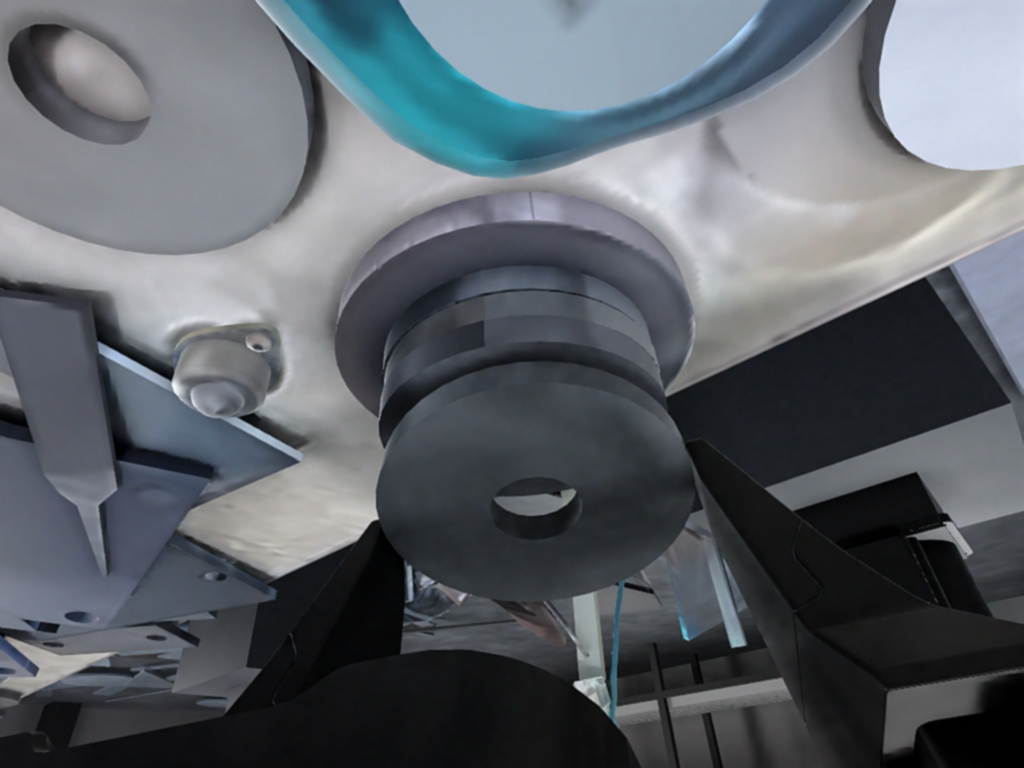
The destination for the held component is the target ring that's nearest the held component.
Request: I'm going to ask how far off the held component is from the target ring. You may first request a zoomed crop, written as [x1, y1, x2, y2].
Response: [170, 50, 750, 630]
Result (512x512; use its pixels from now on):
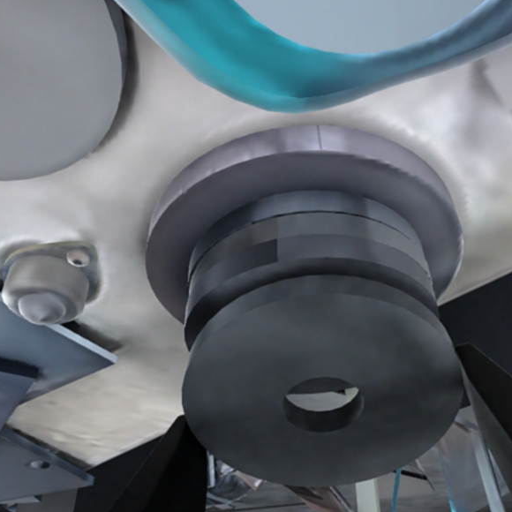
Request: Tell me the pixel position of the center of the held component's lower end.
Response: (321, 385)
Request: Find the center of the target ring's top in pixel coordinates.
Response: (312, 339)
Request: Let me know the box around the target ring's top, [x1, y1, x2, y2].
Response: [184, 256, 440, 393]
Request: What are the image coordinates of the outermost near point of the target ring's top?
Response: (305, 257)
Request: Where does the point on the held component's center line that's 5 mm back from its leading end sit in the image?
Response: (322, 398)
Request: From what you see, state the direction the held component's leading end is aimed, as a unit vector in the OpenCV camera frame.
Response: [-0.03, -0.60, 0.80]
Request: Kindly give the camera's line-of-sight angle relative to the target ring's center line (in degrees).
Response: 59°
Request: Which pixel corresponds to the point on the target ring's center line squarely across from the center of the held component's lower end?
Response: (316, 385)
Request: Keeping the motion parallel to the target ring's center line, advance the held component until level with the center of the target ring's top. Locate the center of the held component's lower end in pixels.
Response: (317, 338)
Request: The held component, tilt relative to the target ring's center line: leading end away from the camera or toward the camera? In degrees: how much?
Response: Away, 17°
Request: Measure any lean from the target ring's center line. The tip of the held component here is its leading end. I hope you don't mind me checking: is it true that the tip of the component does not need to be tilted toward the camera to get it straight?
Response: No
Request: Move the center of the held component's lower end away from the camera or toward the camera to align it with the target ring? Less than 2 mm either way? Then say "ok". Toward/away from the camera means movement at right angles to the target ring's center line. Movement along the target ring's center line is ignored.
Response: ok
